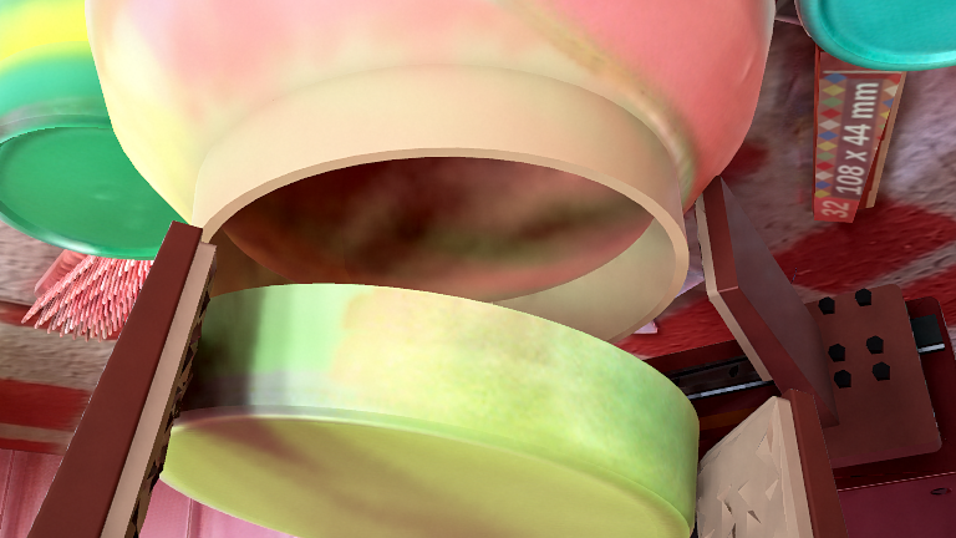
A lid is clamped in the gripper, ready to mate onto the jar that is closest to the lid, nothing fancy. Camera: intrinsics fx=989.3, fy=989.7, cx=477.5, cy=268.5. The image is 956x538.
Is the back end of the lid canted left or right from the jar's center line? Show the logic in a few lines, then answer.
Leading end at (427, 408)
10 mm back along its center line: (416, 469)
If it were straight, that would be at (428, 469)
The difference has a component of 11.6 px left
At about 6.51 px/mm, that's 11.6 / 6.51 = 1.8 mm
Its back end leans asin(1.8 / 10) = 10° that way, so its leading end points right
=> Left
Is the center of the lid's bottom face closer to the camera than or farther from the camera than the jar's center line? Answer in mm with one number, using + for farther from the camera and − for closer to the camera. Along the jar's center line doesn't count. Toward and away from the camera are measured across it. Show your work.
Leading end at (427, 408), jar at (440, 288)
Gap along the axis ≈ 17.0 mm
Pushed straight on, it lands at (426, 311)
Its miss has a component of 21.8 px farther from the camera
Scale that way ≈ 2.7 px/mm
Offset = 21.8 / 2.7 = 8.1 mm
=> 8.1
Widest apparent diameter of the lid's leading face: 546 px
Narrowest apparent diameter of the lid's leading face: 185 px
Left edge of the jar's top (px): (191, 293)
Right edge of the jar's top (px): (685, 284)
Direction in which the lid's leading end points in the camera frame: [0.14, -0.88, 0.46]
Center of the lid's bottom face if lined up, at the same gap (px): (443, 389)
